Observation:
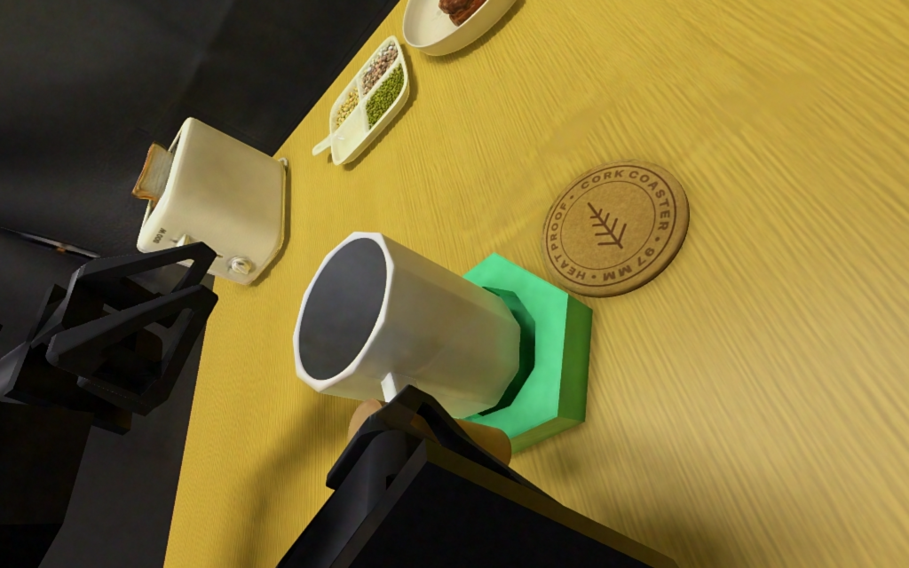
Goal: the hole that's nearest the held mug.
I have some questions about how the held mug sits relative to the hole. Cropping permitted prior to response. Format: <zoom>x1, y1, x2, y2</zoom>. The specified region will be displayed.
<zoom>210, 188, 590, 568</zoom>
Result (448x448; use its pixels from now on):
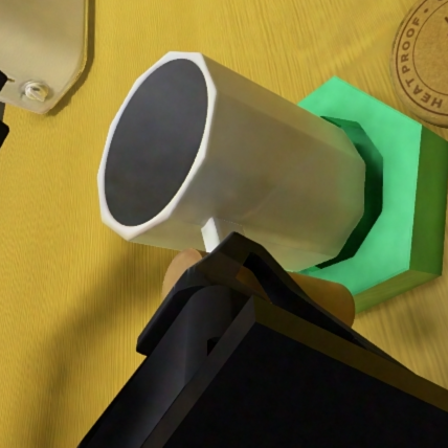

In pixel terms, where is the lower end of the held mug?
(307, 194)

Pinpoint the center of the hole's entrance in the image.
(317, 189)

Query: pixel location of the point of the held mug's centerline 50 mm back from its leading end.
(243, 172)

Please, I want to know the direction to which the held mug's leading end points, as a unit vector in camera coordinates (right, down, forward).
[0.66, 0.34, 0.67]

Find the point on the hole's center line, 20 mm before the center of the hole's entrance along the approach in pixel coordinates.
(294, 181)

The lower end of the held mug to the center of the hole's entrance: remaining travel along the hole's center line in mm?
2 mm

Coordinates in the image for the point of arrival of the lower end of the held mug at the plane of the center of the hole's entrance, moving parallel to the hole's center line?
(308, 195)

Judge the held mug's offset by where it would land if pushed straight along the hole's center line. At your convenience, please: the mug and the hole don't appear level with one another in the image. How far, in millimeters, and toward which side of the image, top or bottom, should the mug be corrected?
Toward the top, 4 mm

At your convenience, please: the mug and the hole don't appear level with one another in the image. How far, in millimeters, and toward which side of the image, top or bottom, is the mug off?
Toward the bottom, 4 mm

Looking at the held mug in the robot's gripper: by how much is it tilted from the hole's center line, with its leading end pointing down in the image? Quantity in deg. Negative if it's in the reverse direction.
+1

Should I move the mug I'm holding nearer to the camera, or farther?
I should move it nearer.

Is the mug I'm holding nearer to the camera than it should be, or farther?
It's farther than it should be.
